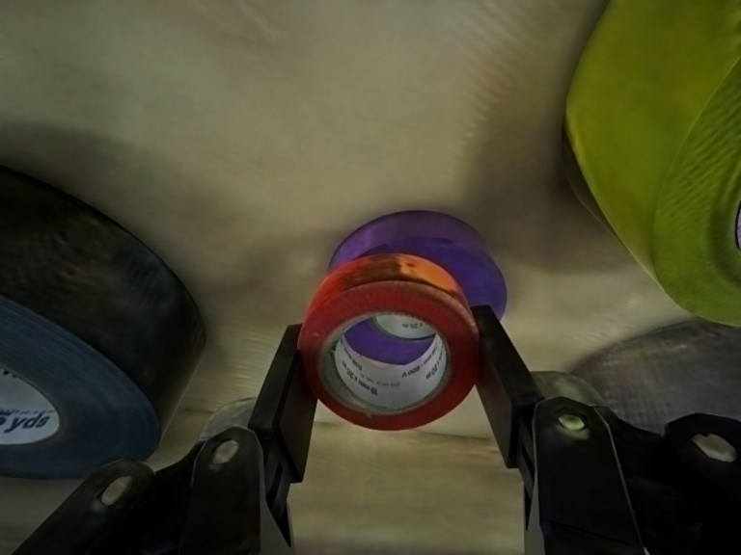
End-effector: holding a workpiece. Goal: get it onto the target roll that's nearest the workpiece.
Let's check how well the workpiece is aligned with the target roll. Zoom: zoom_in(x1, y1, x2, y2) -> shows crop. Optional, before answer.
zoom_in(130, 10, 550, 430)
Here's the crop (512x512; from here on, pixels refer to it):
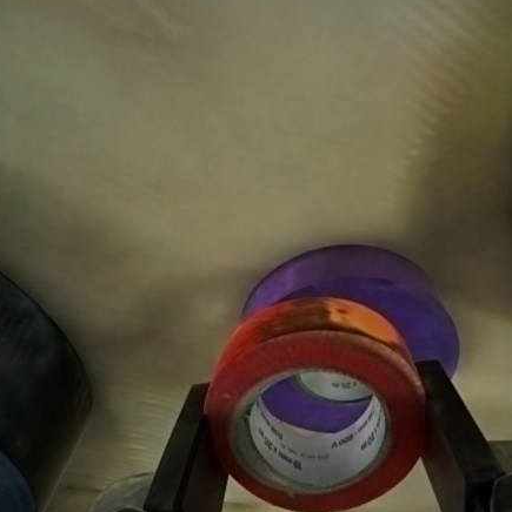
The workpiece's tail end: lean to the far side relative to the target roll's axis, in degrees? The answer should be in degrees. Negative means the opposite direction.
-13
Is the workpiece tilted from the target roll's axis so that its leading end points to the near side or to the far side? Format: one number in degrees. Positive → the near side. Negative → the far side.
-13
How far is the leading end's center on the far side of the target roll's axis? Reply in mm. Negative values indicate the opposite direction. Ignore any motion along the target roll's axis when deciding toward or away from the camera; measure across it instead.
-20.1
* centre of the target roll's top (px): (348, 369)
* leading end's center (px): (315, 388)
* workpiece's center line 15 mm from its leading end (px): (318, 426)
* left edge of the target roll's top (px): (239, 379)
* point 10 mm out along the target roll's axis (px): (351, 392)
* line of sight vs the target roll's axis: 47 degrees
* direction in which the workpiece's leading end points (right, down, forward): [0.02, -0.45, 0.89]
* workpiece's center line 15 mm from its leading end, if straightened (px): (318, 437)
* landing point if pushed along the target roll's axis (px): (312, 327)
